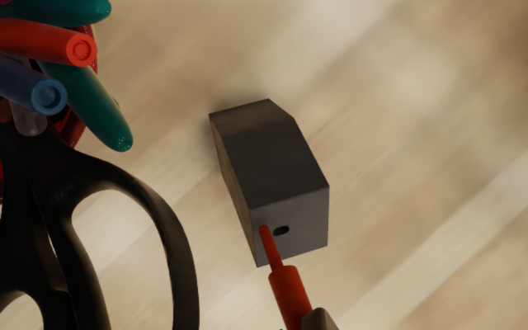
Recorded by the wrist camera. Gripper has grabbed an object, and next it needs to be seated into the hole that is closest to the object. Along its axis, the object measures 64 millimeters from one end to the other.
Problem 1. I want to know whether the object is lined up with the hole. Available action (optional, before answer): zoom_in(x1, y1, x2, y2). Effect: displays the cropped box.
zoom_in(210, 190, 320, 300)
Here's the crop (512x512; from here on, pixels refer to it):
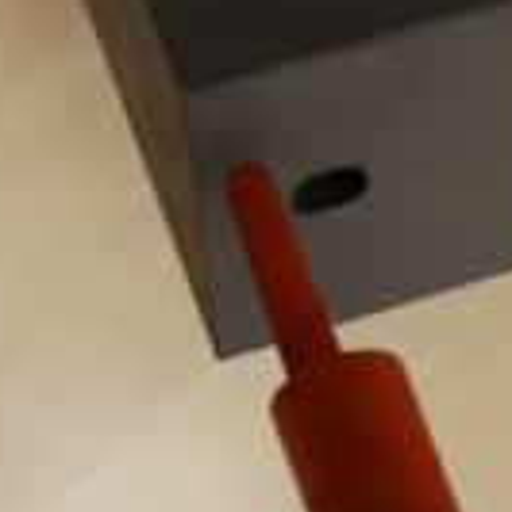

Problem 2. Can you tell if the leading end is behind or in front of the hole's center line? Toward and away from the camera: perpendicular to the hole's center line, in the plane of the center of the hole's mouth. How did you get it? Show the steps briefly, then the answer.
Leading end at (242, 169), hole at (329, 190)
Gap along the axis ≈ 1.6 mm
Pushed straight in, it lands at (235, 152)
Its miss has a component of 70.1 px toward the viewer
Scale that way ≈ 7.56 px/mm
Offset = 70.1 / 7.56 = 9.3 mm
=> in front

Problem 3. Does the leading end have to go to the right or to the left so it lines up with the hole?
right

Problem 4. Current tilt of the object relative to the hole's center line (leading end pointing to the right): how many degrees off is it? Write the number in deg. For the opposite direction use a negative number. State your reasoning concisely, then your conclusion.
Leading end at (242, 169)
20 mm back along its center line: (326, 395)
If it were straight, that would be at (332, 393)
The difference has a component of 5.5 px to the left
At about 14.69 px/mm, that's 5.5 / 14.69 = 0.4 mm
Its rear end leans asin(0.4 / 20) = 1° that way, so its leading end points to the right
=> 1
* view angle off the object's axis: 55°
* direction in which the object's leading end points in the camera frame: [-0.29, -0.71, 0.65]
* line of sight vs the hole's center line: 56°
